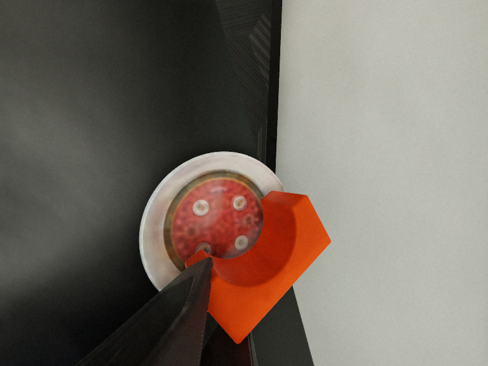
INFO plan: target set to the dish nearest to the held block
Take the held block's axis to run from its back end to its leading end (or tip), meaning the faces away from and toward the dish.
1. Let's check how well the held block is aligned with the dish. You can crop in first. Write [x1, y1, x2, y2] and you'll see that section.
[50, 106, 310, 366]
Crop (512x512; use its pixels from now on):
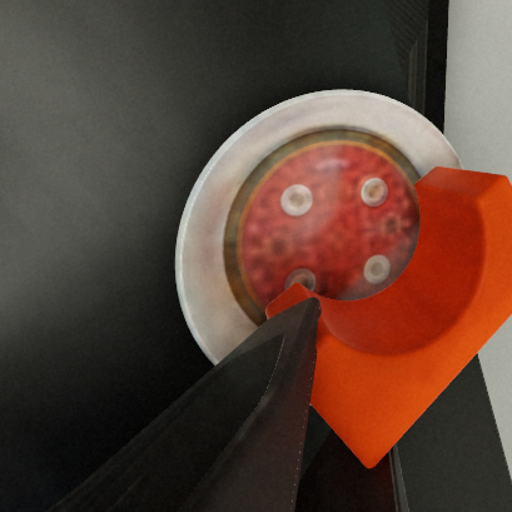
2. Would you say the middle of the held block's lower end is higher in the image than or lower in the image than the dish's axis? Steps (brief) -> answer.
Leading end at [384, 268], dish at [352, 247]
Gap along the axis ≈ 2.8 mm
Pushed straight in, it lands at [380, 265]
Its miss has a component of 22.0 px down in the image
Scale that way ≈ 3.52 px/mm
Offset = 22.0 / 3.52 = 6.2 mm
=> Lower
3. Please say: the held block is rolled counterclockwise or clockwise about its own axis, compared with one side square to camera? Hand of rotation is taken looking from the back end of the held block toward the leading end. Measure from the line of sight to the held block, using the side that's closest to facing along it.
Clockwise
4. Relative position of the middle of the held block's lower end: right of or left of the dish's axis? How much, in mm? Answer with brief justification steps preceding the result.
Leading end at [384, 268], dish at [352, 247]
Gap along the axis ≈ 2.8 mm
Pushed straight in, it lands at [380, 265]
Its miss has a component of 28.2 px right
Scale that way ≈ 3.31 px/mm
Offset = 28.2 / 3.31 = 8.5 mm
=> Right, 8.5 mm
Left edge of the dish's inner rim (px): [182, 269]
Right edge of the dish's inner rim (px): [472, 231]
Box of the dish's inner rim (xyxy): [186, 97, 471, 398]
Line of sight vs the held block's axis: 32 deg
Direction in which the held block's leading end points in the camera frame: [-0.42, -0.04, 0.91]
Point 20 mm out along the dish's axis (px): [384, 270]
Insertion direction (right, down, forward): [-0.43, -0.03, 0.90]
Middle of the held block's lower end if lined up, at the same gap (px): [356, 250]
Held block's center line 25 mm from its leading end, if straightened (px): [434, 303]
